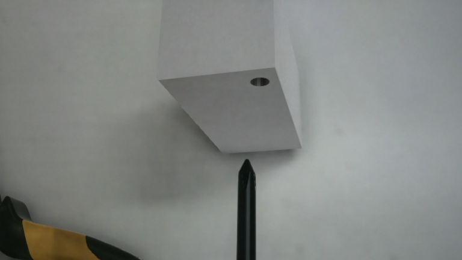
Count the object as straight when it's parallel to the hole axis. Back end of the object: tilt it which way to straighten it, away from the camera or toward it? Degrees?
Away from the camera, 4.6°
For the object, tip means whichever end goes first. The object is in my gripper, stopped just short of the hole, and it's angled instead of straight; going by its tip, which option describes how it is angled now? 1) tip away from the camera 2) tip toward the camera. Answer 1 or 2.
1
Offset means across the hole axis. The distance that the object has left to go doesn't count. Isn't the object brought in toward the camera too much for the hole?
Yes
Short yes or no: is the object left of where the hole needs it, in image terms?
Yes
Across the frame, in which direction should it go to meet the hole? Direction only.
right
